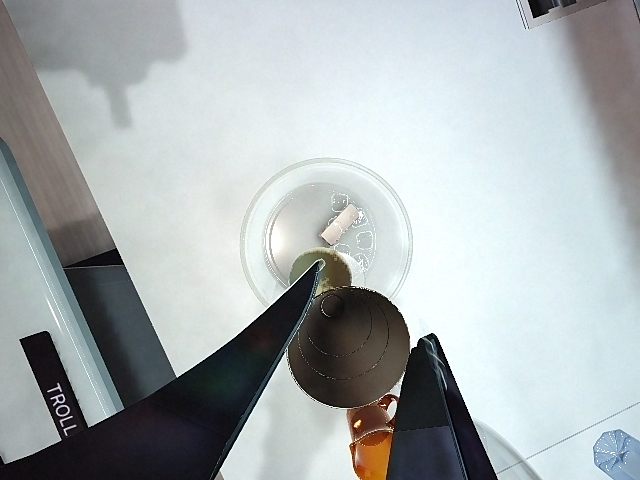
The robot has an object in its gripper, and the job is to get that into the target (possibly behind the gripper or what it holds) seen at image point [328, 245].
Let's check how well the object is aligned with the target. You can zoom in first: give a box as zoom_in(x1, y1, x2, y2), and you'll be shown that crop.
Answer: zoom_in(120, 90, 480, 450)
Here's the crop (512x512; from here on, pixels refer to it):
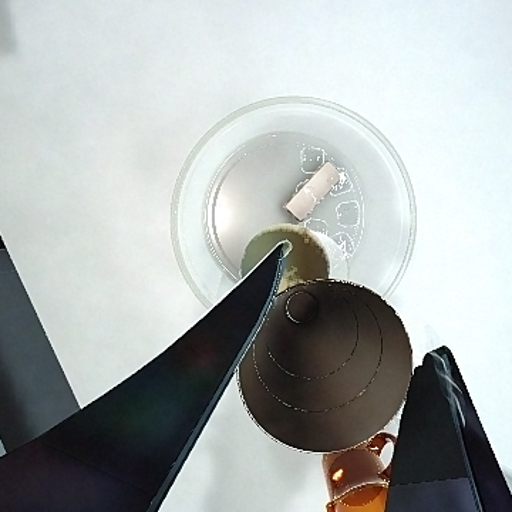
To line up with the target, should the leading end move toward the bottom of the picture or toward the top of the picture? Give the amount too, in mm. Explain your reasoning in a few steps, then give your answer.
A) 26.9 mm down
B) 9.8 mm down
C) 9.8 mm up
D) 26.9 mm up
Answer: Leading end at (285, 268), target at (297, 221)
Gap along the axis ≈ 9.2 mm
Pushed straight in, it lands at (284, 265)
Its miss has a component of 43.5 px toward the bottom of the picture
Scale that way ≈ 1.62 px/mm
Offset = 43.5 / 1.62 = 26.9 mm
Final answer: D
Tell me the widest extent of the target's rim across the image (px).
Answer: 236
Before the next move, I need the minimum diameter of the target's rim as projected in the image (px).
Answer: 233
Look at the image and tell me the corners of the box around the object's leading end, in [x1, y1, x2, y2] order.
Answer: [240, 223, 329, 311]
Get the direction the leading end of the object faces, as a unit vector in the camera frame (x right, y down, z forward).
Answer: [-0.08, -0.05, 1.00]
